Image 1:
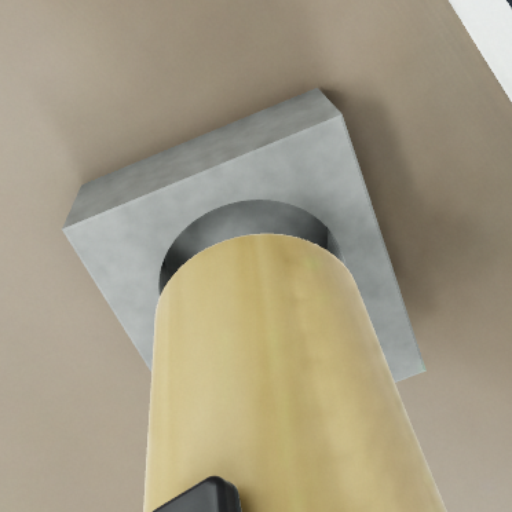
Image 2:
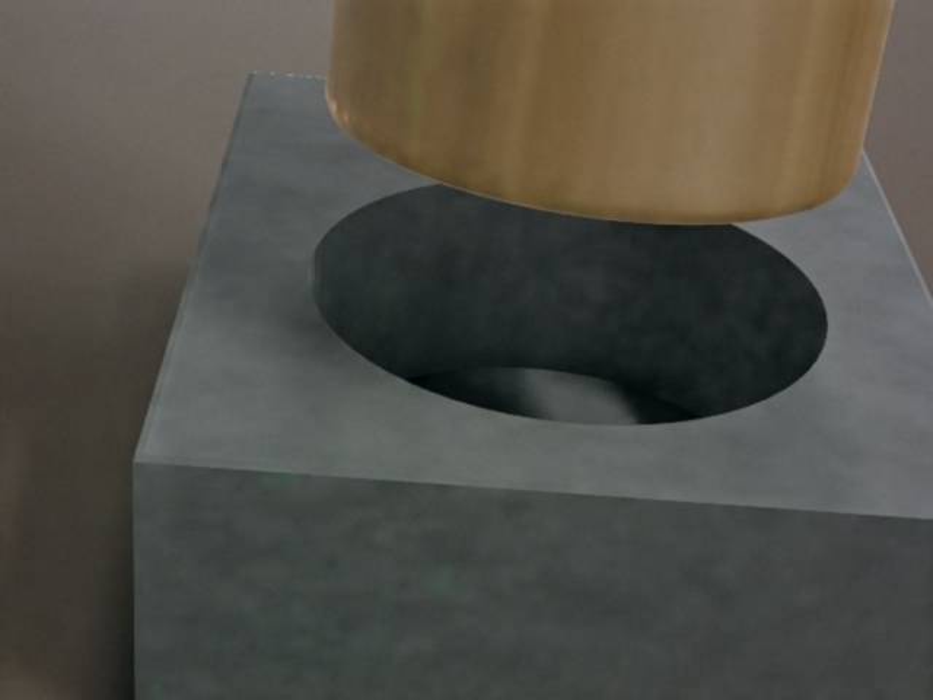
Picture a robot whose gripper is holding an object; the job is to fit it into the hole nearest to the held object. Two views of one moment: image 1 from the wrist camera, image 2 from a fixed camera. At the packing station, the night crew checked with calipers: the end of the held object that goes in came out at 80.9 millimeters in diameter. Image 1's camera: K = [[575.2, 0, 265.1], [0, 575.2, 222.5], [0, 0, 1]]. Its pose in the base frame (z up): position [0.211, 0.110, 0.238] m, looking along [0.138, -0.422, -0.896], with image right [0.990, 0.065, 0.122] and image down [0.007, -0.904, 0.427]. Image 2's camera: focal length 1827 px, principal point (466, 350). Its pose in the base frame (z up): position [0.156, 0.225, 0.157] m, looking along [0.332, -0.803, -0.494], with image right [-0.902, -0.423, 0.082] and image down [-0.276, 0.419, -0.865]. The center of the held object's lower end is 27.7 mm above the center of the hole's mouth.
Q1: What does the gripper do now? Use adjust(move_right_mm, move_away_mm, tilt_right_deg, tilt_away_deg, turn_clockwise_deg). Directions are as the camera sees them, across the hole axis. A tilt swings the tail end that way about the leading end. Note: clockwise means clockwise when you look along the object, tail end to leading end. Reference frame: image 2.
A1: adjust(0.0, 3.9, -2, -6, 0)
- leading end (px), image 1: (259, 315)
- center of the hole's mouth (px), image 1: (254, 286)
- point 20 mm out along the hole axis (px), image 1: (259, 312)
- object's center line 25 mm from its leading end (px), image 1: (266, 361)
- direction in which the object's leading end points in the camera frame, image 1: [-0.12, -0.53, 0.84]
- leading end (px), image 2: (586, 137)
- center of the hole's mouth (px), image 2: (567, 286)
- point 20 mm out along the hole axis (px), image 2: (581, 173)
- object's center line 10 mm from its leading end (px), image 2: (596, 74)
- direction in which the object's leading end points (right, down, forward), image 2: [-0.12, 0.91, 0.40]
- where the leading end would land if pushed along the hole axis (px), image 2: (566, 297)
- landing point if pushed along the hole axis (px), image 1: (252, 279)
